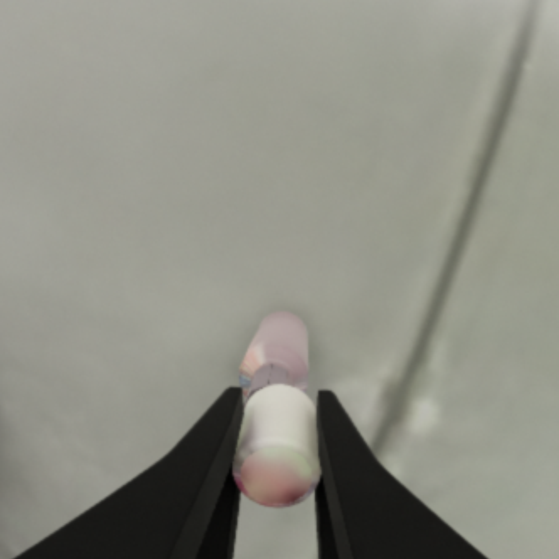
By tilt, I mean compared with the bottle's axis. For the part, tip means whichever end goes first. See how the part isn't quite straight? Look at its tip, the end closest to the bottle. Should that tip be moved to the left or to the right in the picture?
Right
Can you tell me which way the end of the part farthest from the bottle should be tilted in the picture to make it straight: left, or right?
Left
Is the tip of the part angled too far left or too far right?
Too far left
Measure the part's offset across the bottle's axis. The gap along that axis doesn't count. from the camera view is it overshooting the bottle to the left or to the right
to the right
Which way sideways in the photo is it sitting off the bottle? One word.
right
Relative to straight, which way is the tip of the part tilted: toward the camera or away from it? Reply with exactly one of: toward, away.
toward
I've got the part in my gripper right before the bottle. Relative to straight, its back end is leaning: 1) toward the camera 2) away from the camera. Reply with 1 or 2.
2
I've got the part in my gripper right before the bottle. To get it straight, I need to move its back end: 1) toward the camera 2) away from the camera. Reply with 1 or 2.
1
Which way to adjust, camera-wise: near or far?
Far.
